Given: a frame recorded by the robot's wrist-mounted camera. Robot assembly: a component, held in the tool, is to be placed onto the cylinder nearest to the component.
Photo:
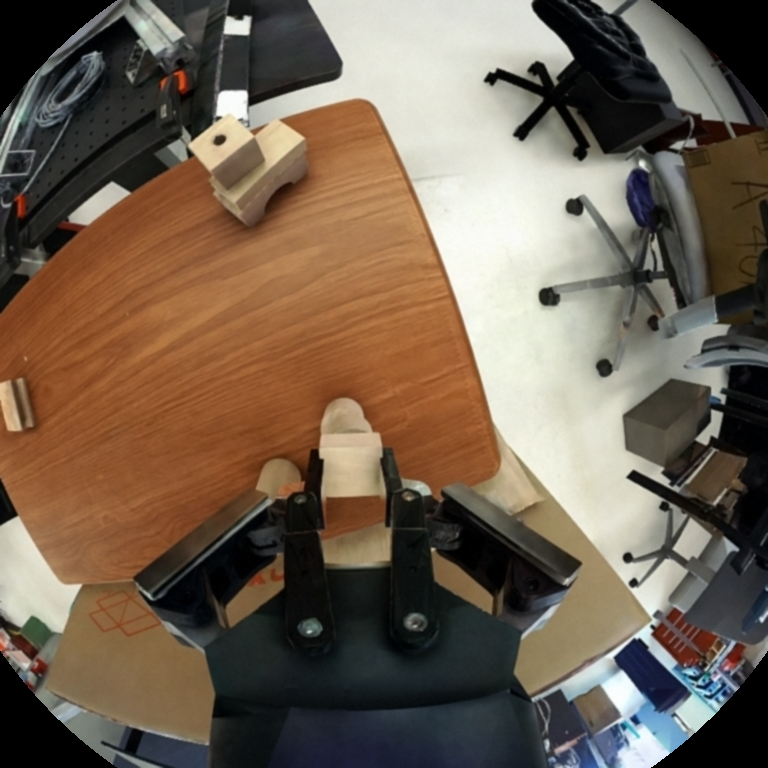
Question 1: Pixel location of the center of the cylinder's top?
[350, 452]
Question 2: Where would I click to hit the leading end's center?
[351, 457]
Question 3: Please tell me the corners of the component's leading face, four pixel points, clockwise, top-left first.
[320, 433], [379, 431], [380, 479], [325, 481]
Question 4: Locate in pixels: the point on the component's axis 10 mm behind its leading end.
[351, 468]
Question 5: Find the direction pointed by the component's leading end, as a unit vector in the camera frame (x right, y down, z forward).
[-0.11, -0.31, 0.94]
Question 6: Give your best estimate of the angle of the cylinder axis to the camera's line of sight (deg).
21°
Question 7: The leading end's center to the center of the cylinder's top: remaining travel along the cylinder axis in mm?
7.5 mm
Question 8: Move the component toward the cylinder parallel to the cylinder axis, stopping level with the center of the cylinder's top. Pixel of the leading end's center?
[351, 452]
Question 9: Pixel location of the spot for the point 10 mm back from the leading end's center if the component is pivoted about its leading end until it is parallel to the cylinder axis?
[351, 465]
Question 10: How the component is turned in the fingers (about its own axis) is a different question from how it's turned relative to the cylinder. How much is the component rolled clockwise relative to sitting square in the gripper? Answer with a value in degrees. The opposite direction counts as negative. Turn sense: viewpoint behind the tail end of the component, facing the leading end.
-2
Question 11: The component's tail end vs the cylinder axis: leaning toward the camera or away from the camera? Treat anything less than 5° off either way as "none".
Away
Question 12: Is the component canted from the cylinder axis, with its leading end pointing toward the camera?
Yes
